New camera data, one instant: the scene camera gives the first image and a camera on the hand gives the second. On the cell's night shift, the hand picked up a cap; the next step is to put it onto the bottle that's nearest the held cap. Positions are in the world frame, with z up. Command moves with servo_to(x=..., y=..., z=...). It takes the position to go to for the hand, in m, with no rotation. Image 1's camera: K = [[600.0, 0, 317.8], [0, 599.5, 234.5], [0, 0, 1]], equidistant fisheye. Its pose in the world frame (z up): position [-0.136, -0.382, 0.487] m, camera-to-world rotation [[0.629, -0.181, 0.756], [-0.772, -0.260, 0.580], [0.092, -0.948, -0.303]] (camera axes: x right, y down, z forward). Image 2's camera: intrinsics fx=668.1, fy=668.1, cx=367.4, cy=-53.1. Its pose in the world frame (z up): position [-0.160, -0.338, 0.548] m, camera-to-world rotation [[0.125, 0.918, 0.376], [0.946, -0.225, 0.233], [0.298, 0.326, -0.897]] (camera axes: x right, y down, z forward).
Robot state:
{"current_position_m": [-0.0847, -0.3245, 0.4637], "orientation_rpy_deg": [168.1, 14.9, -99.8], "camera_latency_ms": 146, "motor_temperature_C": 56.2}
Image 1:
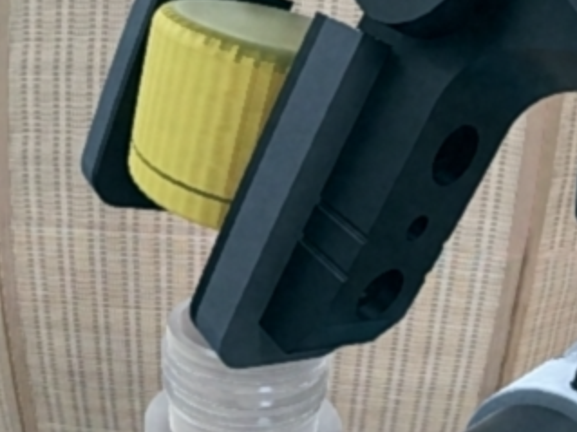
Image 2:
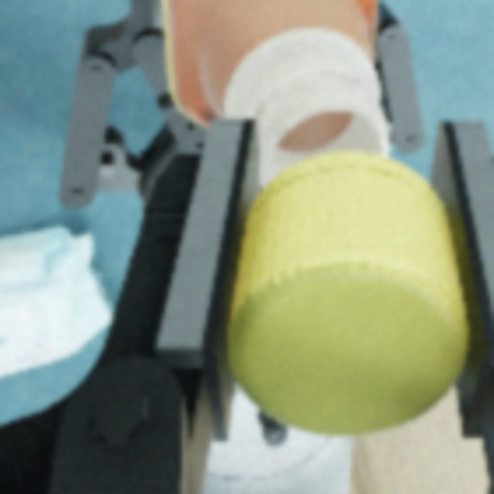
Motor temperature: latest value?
56.2 C

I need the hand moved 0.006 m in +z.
servo_to(x=-0.0847, y=-0.3245, z=0.4697)
